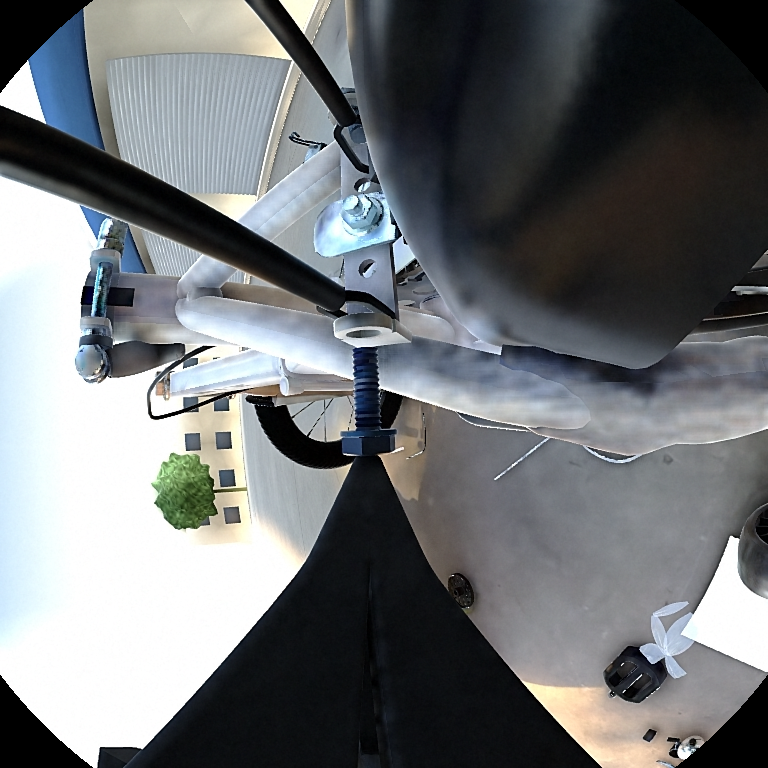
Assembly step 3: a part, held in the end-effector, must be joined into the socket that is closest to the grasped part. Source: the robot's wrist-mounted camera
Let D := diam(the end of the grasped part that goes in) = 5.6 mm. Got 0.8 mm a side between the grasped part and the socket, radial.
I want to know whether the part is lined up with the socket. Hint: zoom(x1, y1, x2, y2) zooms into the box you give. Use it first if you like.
zoom(260, 260, 470, 470)
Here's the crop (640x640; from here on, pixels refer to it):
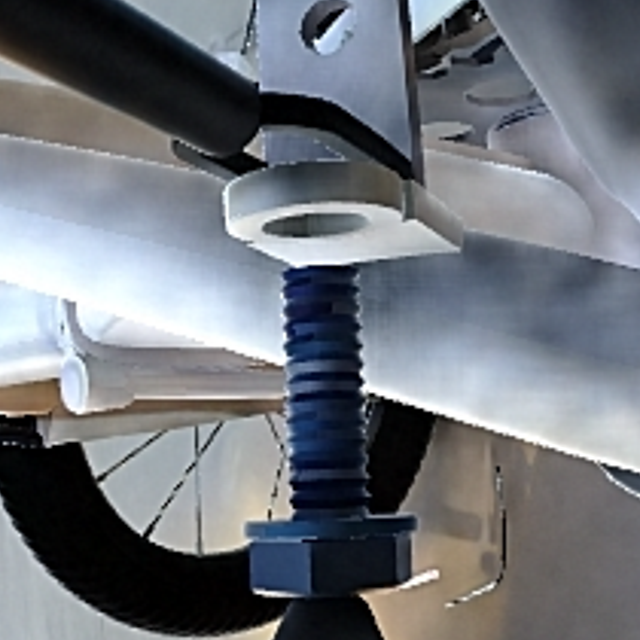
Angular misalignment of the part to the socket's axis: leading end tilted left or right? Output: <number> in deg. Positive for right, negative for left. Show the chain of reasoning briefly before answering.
Leading end at (319, 274)
20 mm back along its center line: (332, 561)
If it were straight, that would be at (335, 560)
The difference has a component of 3.1 px left
At about 14.57 px/mm, that's 3.1 / 14.57 = 0.2 mm
Its rear end leans asin(0.2 / 20) = 1° that way, so its leading end points right
Answer: +1
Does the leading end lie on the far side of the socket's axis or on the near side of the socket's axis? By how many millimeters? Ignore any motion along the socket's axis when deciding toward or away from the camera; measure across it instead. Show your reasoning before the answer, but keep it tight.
Leading end at (319, 274), socket at (315, 225)
Gap along the axis ≈ 2.7 mm
Pushed straight in, it lands at (318, 236)
Its miss has a component of 11.1 px to the far side
Scale that way ≈ 3.42 px/mm
Offset = 11.1 / 3.42 = 3.2 mm
Answer: Far side, 3.2 mm
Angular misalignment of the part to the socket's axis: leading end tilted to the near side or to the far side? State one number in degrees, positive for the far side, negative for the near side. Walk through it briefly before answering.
If it were straight, the part would be seen about 79° from end-on
It's seen about 77° from end-on
Its rear end leans 79 - 77 = 2° to the near side, so its leading end points to the far side
Answer: +2
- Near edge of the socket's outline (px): (314, 211)
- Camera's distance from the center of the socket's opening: 6.9 cm
